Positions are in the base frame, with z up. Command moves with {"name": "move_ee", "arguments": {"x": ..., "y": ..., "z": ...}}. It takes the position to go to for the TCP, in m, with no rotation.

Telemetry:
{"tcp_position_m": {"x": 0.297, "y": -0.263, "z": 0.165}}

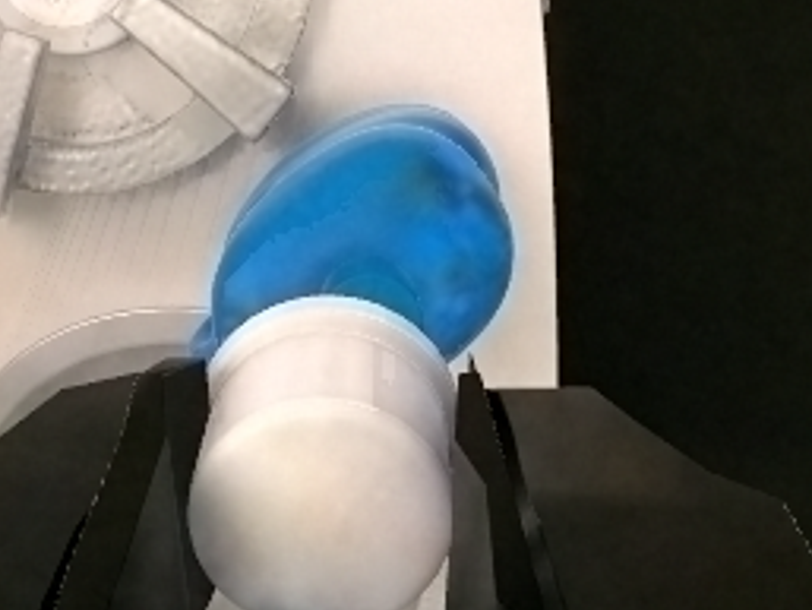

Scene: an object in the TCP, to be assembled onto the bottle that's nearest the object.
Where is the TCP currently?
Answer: {"x": 0.297, "y": -0.263, "z": 0.165}
